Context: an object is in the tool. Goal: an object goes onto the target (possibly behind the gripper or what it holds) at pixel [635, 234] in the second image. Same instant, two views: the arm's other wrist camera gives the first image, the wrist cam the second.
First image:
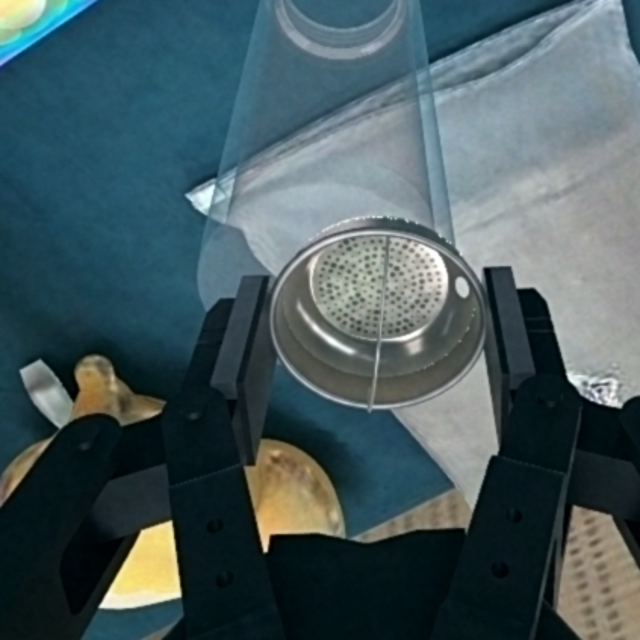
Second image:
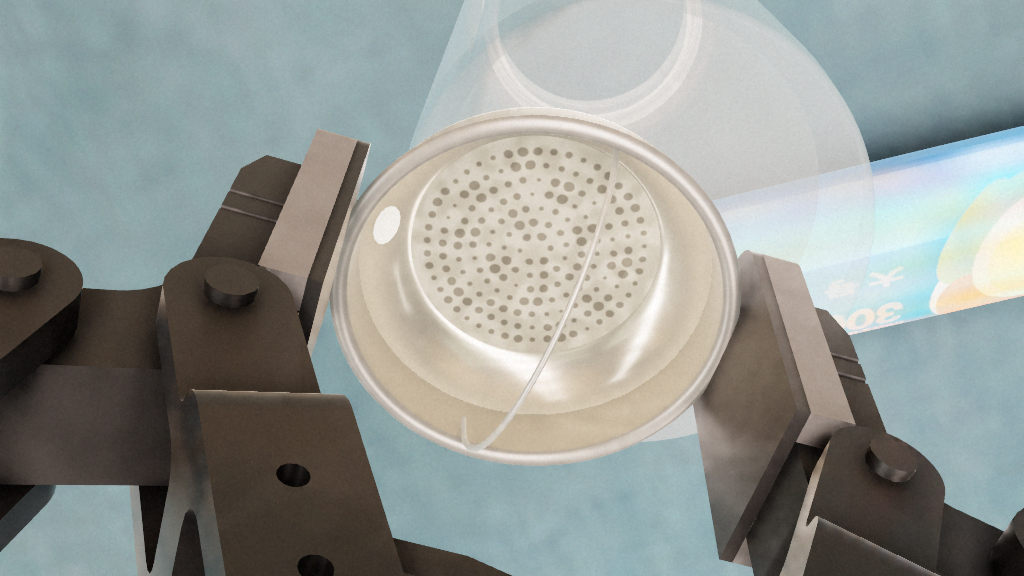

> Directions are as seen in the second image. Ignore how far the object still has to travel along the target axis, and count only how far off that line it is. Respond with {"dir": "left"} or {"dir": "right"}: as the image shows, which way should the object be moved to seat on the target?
{"dir": "right"}
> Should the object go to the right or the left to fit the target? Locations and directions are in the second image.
It should go to the right.
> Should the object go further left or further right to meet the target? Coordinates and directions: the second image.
right
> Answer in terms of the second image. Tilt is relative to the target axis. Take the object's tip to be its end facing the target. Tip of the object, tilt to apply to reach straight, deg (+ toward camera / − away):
-9.1°
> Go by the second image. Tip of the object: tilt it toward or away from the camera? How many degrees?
Away, 9.1°
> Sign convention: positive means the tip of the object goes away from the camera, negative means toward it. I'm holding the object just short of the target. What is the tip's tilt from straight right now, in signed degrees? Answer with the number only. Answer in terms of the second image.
-9.1
